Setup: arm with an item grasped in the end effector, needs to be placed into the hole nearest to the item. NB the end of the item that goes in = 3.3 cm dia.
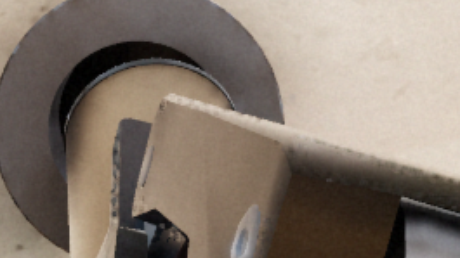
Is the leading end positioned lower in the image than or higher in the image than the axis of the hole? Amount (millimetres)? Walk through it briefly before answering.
Leading end at [151, 136], hole at [136, 129]
Gap along the axis ≈ 7.1 mm
Pushed straight in, it lands at [152, 131]
Its miss has a component of 1.8 px down in the image
Scale that way ≈ 5.09 px/mm
Offset = 1.8 / 5.09 = 0.4 mm
Final answer: 0.4 mm lower

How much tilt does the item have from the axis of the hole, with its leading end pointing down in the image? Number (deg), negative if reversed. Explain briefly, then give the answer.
Leading end at [151, 136]
10 mm back along its center line: [156, 163]
If it were straight, that would be at [149, 144]
The difference has a component of 19.2 px down in the image
At about 5.45 px/mm, that's 19.2 / 5.45 = 3.5 mm
Its rear end leans asin(3.5 / 10) = 20° that way, so its leading end points up in the image
Final answer: -20

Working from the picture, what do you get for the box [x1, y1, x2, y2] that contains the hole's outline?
[48, 41, 226, 216]

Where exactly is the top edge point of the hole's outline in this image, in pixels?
[137, 40]

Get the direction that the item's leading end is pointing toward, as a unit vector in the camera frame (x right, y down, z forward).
[-0.04, -0.52, 0.85]

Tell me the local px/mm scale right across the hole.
5.1
